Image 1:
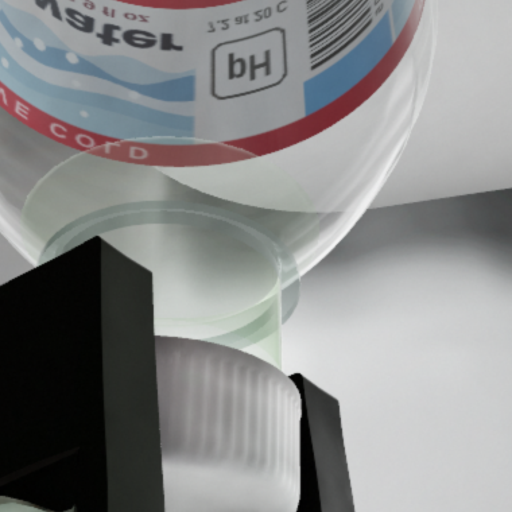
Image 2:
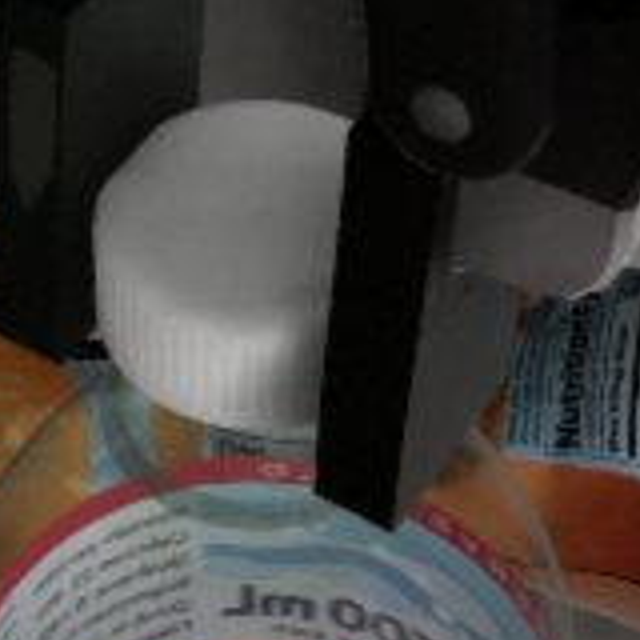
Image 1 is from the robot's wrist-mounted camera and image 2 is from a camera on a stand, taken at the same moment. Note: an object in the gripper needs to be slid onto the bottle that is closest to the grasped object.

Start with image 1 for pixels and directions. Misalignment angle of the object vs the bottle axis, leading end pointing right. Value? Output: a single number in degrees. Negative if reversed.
1
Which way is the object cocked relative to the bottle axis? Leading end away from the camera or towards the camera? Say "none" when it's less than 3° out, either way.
towards
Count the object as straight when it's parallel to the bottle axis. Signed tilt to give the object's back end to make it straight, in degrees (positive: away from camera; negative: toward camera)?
-4°
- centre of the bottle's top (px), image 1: (165, 293)
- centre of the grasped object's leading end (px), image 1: (161, 399)
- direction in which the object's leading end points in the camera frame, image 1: [0.10, -0.85, 0.52]
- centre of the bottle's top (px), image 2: (256, 394)
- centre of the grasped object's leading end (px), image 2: (256, 298)
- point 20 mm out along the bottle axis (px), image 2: (255, 230)
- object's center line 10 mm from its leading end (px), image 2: (257, 218)
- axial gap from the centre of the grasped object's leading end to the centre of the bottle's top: 12.5 mm
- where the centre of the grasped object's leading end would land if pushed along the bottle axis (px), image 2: (258, 397)
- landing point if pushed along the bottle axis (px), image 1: (165, 295)
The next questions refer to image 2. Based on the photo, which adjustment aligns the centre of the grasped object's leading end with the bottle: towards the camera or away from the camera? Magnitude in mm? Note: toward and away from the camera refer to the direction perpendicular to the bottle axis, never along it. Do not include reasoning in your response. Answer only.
away, 0.4 mm
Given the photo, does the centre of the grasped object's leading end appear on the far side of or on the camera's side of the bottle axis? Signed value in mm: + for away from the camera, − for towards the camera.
-0.4
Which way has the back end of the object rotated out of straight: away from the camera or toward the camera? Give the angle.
Toward the camera, 4°
